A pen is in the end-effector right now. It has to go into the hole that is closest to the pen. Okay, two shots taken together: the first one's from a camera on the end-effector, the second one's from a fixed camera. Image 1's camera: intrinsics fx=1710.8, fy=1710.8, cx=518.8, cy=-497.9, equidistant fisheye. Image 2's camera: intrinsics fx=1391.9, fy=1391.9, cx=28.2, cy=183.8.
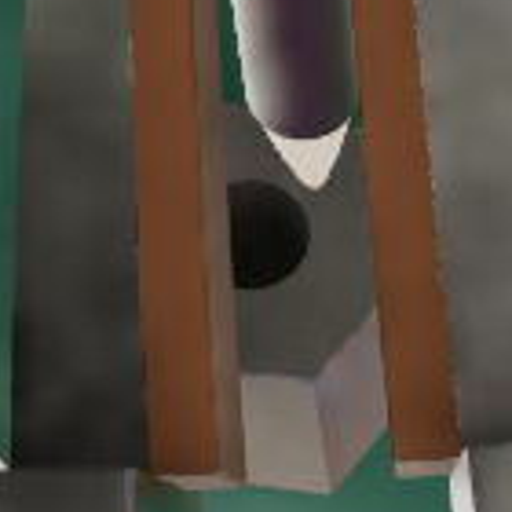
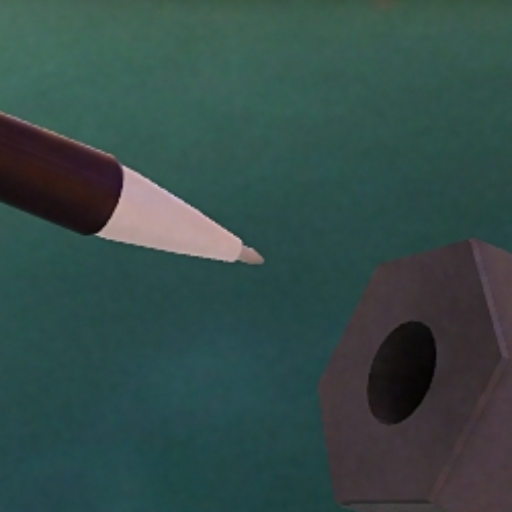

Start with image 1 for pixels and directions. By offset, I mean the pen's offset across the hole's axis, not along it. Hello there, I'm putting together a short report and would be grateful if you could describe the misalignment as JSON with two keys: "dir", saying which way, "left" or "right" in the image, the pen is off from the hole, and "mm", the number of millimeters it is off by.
{"dir": "right", "mm": 6.9}
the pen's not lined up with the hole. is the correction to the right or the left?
to the left
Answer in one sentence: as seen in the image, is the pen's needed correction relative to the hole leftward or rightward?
Its needed correction is leftward.
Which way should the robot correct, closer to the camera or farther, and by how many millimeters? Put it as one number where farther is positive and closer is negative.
+3.5 mm
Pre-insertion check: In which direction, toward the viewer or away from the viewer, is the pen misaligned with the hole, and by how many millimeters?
Toward the viewer, 3.5 mm
